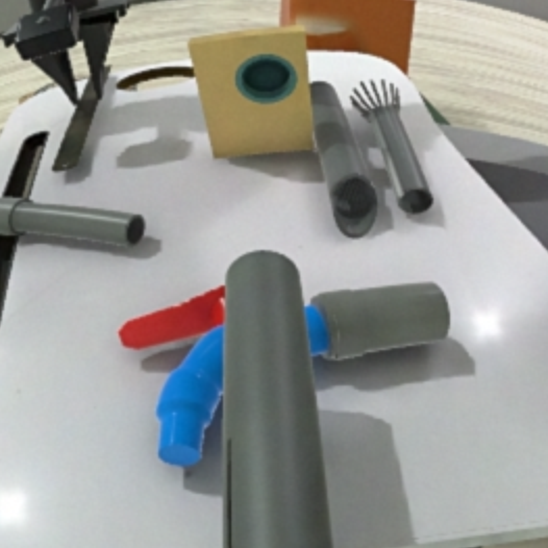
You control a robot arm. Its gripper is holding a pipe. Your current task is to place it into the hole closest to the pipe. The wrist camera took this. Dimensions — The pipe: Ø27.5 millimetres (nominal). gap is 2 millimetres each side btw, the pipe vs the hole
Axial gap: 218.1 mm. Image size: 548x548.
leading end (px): (262,279)
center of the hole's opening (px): (266,79)
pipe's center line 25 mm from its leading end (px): (265,319)
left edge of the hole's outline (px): (241,80)
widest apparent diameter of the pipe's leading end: 75 px
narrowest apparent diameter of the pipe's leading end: 57 px
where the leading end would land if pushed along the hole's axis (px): (259,91)
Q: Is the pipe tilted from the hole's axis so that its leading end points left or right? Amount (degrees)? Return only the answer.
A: left, 1 degree
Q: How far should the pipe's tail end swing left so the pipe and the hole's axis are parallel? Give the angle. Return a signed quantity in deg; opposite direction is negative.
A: 1
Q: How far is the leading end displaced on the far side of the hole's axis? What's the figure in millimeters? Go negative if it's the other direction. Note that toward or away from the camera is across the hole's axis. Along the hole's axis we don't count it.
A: 9.8
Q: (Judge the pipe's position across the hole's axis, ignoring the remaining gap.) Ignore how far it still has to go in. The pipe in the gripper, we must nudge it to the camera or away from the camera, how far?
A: To the camera, 9.8 mm.
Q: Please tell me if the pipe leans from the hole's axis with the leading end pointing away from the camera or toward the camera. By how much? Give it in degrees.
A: away, 5 degrees
